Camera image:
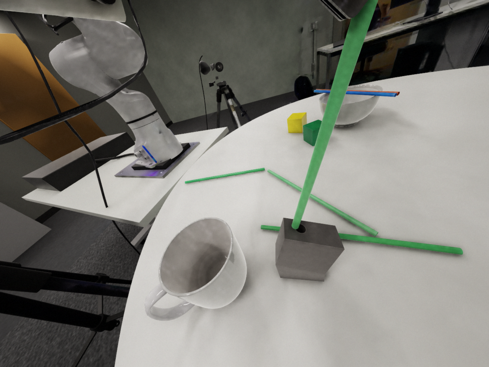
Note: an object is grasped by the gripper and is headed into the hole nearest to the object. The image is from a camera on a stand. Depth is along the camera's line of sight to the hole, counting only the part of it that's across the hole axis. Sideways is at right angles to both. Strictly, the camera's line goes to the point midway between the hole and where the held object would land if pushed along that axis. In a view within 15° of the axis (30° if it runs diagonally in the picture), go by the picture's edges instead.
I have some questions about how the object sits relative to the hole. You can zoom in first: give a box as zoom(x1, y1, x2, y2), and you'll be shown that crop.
zoom(250, 170, 350, 270)
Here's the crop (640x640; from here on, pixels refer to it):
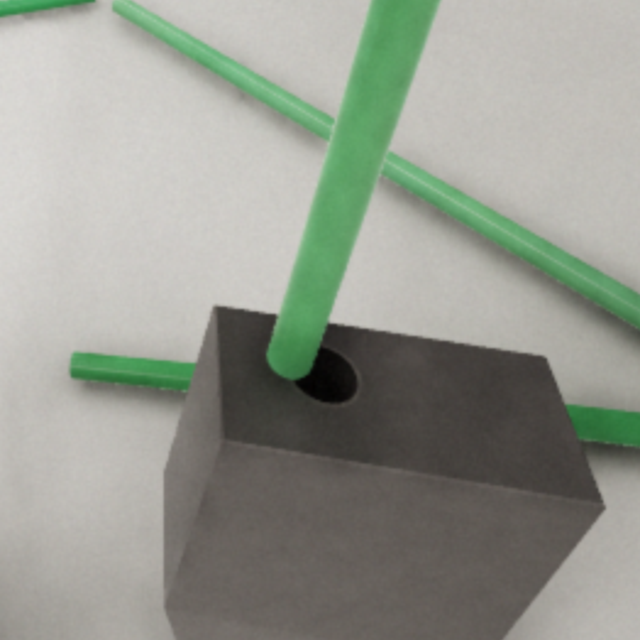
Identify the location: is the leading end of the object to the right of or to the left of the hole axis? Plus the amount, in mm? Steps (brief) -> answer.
Leading end at [289, 359], hole at [322, 373]
Gap along the axis ≈ 1.5 mm
Pushed straight in, it lands at [287, 364]
Its miss has a component of 36.4 px to the left
Scale that way ≈ 6.23 px/mm
Offset = 36.4 / 6.23 = 5.8 mm
So: 5.8 mm left
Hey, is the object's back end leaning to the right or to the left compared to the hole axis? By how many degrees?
2° left
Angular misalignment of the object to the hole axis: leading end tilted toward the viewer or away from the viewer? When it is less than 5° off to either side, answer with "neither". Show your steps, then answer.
If it were straight, the object would be seen about 43° from end-on
It's seen about 35° from end-on
Its back end leans 43 - 35 = 8° toward the viewer, so its leading end points away from the viewer
So: away
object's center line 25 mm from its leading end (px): [317, 271]
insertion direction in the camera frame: [-0.05, 0.81, 0.59]
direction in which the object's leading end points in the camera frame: [0.05, 0.74, 0.67]
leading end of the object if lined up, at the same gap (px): [325, 368]
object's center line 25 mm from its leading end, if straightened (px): [328, 258]
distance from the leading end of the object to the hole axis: 6.0 mm
